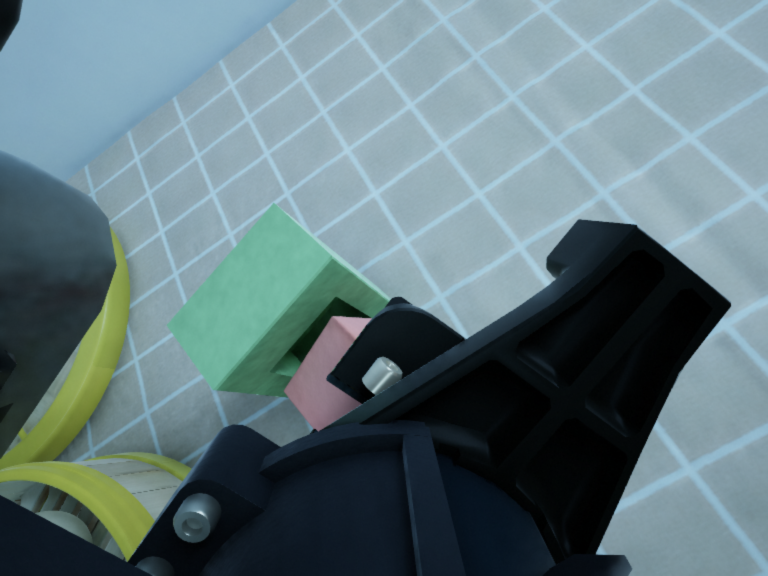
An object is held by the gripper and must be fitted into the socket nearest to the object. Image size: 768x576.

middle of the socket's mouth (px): (325, 342)
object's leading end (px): (336, 352)
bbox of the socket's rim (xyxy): [268, 296, 372, 381]
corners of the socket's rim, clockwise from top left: (335, 296), (372, 318), (316, 381), (268, 372)
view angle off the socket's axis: 64°
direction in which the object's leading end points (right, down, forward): [-0.67, -0.59, 0.46]
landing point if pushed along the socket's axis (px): (325, 340)

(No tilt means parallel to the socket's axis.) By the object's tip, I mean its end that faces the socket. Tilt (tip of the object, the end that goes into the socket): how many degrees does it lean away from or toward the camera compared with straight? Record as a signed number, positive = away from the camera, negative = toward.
2°

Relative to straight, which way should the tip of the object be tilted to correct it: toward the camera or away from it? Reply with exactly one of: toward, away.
toward

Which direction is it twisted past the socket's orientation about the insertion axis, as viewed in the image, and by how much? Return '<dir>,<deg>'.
counterclockwise,15

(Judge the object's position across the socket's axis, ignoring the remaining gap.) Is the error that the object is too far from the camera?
No

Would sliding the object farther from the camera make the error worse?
No

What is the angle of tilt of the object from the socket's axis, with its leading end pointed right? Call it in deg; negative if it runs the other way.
0
